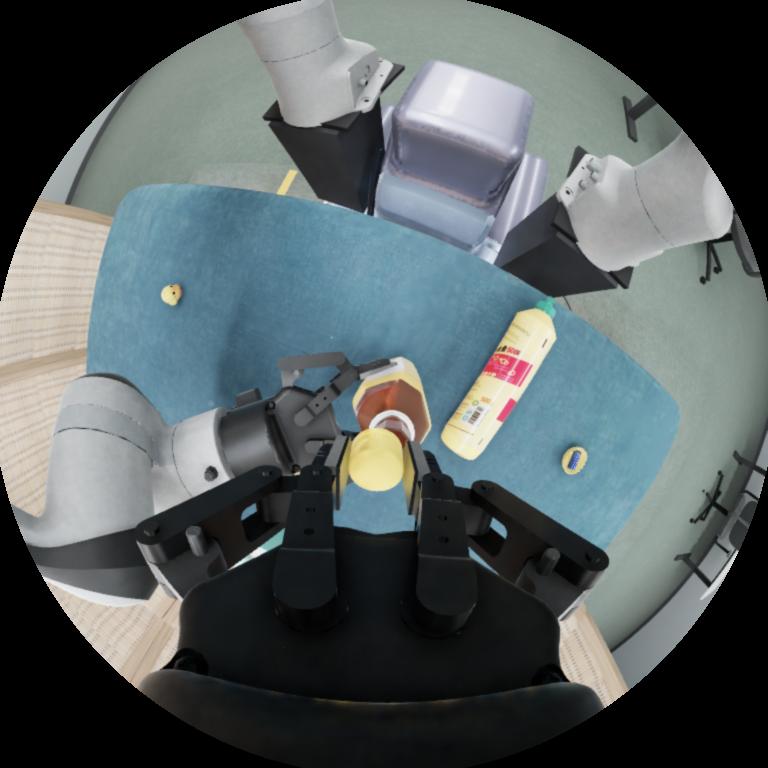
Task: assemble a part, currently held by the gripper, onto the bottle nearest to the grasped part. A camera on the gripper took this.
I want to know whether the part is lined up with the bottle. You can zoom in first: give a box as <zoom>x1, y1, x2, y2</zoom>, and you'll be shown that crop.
<zoom>330, 350, 460, 480</zoom>
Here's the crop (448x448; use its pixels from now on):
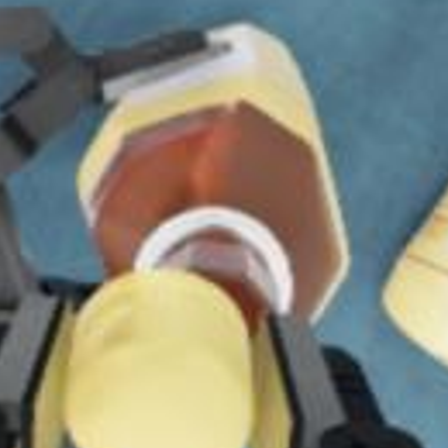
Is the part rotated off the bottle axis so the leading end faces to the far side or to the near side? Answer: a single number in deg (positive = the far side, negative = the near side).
-10.5
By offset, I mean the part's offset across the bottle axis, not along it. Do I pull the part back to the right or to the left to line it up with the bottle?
right
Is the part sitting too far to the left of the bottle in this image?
Yes
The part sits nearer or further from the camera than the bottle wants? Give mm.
Further, 1 mm.
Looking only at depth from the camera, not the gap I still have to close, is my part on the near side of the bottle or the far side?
It's on the far side.
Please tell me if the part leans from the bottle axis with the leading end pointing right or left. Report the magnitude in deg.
4.4° left
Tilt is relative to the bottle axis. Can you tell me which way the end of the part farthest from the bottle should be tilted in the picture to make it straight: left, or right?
Left
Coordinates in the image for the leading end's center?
[164, 343]
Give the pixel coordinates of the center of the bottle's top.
[209, 333]
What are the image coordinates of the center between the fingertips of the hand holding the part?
[161, 380]
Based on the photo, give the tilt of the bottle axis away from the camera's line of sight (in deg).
24.8
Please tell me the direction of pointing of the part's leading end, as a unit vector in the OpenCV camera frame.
[0.00, -0.38, 0.92]
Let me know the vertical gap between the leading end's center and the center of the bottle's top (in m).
0.004
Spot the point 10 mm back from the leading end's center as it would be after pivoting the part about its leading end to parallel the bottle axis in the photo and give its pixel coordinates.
[159, 371]
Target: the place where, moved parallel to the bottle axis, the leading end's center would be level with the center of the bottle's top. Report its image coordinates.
[166, 333]
